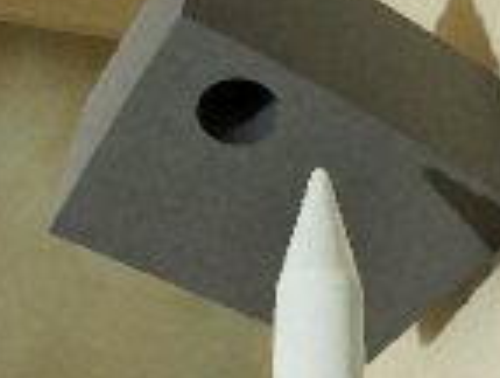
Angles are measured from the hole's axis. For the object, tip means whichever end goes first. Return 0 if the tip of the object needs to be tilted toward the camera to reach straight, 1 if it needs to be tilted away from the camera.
1

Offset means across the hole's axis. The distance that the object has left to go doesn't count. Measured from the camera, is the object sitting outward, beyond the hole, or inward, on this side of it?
Inward

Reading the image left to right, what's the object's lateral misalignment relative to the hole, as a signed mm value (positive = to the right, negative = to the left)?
+10 mm

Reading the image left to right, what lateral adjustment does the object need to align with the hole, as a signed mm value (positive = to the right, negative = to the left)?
-10 mm

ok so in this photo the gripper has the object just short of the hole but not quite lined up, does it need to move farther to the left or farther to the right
farther to the left
